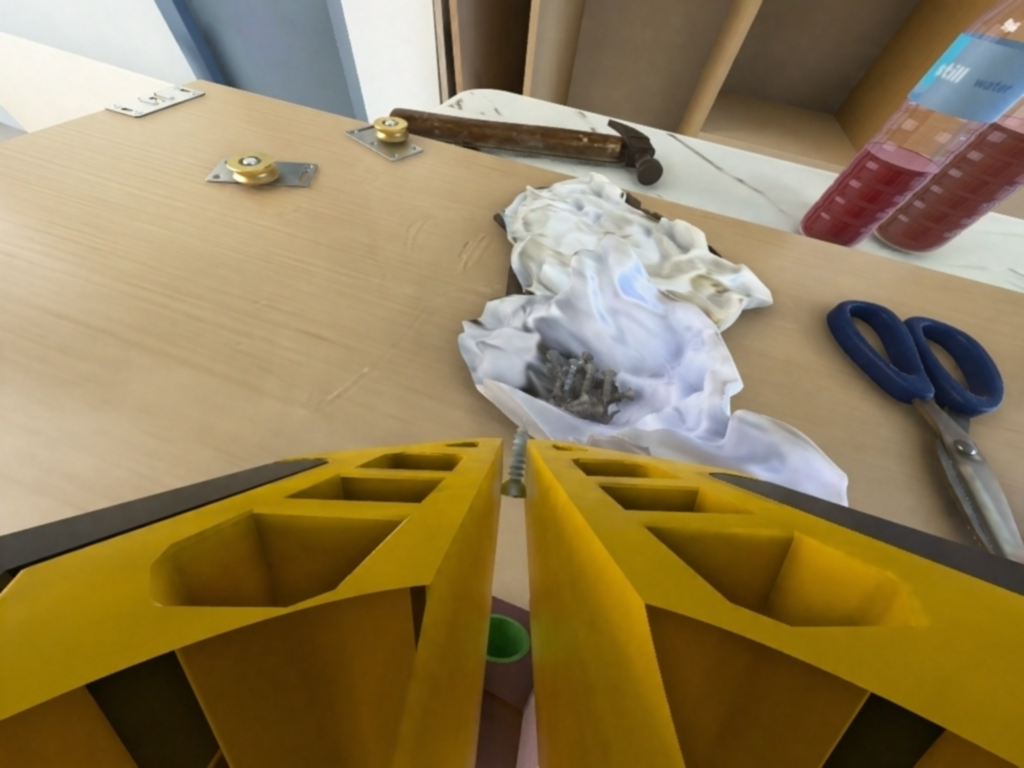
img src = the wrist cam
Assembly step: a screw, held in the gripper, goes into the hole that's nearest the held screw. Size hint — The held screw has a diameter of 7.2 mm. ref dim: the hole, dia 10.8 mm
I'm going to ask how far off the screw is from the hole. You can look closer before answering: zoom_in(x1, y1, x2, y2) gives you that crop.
zoom_in(350, 310, 760, 720)
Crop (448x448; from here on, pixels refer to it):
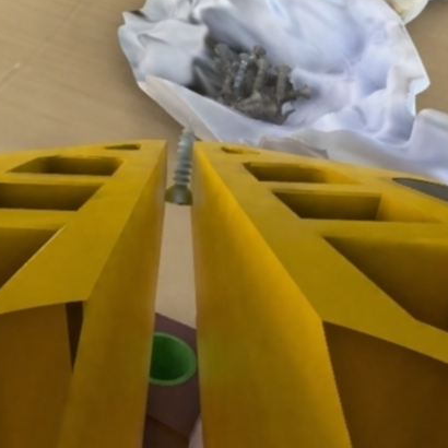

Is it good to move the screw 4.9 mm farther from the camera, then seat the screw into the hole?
No. That move goes the wrong way. Move the screw 4.9 mm closer to the camera. Then guide it straight in.

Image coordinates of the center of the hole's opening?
(160, 356)

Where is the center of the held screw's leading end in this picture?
(177, 203)

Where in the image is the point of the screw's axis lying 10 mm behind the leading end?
(185, 151)

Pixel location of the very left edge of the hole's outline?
(129, 350)

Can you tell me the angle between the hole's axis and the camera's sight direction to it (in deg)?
57

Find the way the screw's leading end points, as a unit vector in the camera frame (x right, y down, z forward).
[-0.15, 0.99, -0.08]

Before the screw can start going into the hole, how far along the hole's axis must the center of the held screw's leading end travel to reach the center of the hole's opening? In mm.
24.9 mm

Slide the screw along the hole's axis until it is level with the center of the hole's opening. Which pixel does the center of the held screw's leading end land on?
(158, 337)

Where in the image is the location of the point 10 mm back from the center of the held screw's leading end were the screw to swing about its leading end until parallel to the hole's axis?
(185, 151)

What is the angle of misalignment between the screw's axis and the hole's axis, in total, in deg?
0
